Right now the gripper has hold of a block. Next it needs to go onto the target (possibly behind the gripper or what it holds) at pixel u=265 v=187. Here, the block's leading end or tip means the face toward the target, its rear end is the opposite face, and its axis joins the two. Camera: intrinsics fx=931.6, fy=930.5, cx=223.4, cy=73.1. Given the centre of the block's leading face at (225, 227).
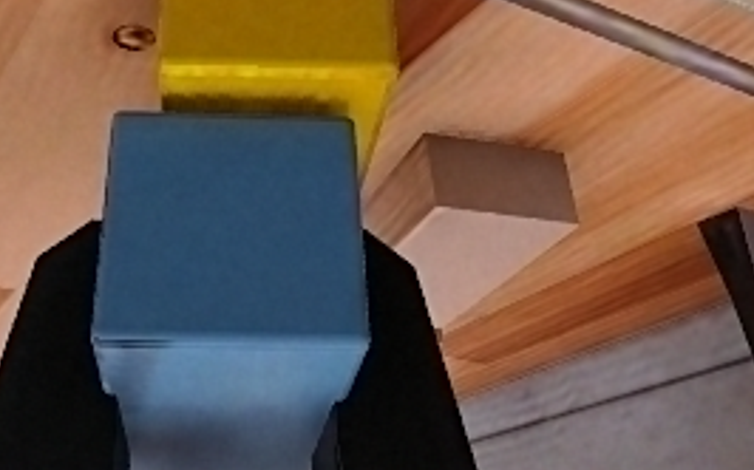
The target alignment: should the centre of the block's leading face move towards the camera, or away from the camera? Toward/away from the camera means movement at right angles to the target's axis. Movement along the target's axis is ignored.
Towards
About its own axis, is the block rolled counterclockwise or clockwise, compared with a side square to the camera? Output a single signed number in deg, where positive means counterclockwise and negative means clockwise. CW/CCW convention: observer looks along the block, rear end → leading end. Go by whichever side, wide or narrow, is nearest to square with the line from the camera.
-2
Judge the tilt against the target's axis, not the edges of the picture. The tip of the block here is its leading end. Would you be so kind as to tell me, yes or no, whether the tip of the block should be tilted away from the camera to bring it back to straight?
No
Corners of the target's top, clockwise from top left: (154, 66), (404, 72), (341, 270), (169, 266)
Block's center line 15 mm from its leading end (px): (224, 327)
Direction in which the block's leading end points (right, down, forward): [0.01, -0.80, 0.60]
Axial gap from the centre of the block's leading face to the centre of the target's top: 4 mm
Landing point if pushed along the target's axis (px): (226, 203)
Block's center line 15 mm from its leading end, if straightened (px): (224, 328)
